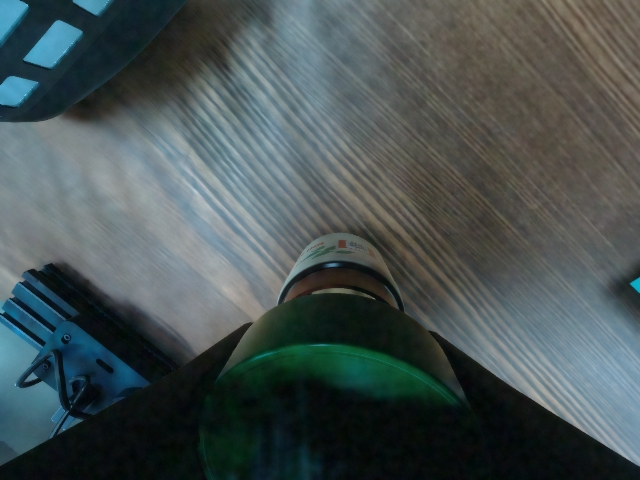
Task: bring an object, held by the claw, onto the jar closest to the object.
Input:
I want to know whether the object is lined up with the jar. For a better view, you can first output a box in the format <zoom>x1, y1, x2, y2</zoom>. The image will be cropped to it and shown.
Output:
<zoom>160, 90, 550, 480</zoom>
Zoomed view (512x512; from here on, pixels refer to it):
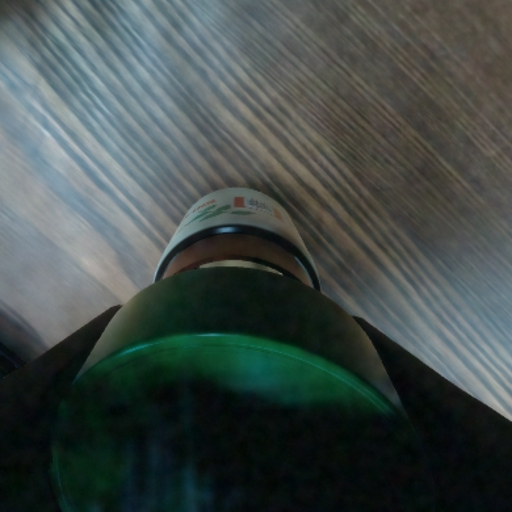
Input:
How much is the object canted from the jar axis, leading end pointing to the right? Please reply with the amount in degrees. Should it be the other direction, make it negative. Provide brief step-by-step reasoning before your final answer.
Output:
Leading end at (233,397)
20 mm back along its center line: (227,495)
If it were straight, that would be at (230,495)
The difference has a component of 3.1 px to the left
At about 5.81 px/mm, that's 3.1 / 5.81 = 0.5 mm
Its tail end leans asin(0.5 / 20) = 1° that way, so its leading end points to the right
Answer: 1
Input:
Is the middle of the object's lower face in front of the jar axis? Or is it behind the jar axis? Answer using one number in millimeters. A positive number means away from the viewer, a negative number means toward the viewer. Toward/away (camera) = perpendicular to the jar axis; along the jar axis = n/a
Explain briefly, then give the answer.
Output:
Leading end at (233,397), jar at (234,338)
Gap along the axis ≈ 30.2 mm
Pushed straight on, it lands at (235,318)
Its miss has a component of 19.8 px toward the viewer
Scale that way ≈ 2.68 px/mm
Offset = 19.8 / 2.68 = 7.4 mm
Answer: -7.4
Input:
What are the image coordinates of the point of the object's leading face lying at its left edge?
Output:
(95,383)
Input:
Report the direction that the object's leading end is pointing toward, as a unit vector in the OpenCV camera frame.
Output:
[0.12, -0.26, 0.96]
